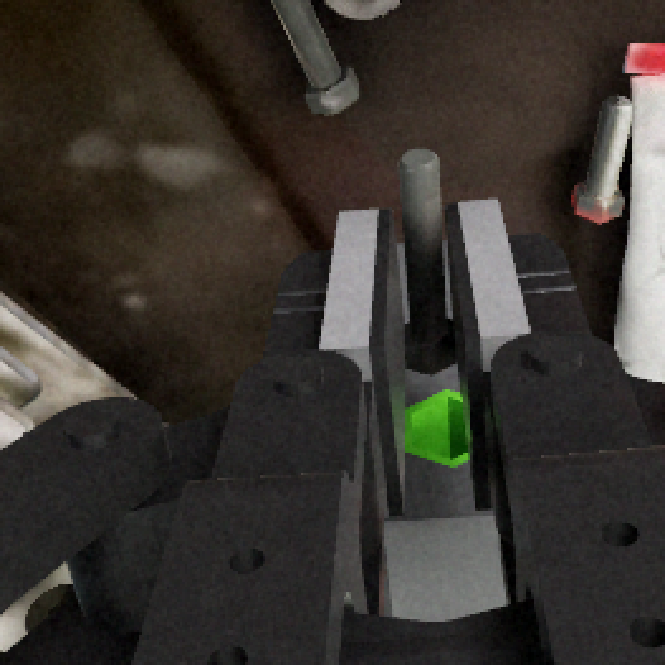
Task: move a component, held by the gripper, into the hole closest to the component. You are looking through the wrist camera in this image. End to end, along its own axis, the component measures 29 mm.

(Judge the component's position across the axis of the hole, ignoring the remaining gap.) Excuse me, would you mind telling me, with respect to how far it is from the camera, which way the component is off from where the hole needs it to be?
Too near the camera
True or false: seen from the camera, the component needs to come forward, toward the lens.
False
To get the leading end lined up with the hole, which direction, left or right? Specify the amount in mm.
Right, 2.3 mm
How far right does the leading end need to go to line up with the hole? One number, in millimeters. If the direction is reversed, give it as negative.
2.3
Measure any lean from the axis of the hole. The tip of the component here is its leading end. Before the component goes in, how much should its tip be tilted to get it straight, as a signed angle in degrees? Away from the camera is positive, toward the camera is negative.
+6°
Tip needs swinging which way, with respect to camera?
Away from the camera.
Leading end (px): (430, 357)
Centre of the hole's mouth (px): (449, 426)
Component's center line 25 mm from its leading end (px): (417, 193)
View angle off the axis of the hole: 44°
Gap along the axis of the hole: 17.8 mm
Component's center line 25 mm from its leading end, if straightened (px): (422, 204)
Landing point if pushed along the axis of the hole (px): (435, 446)
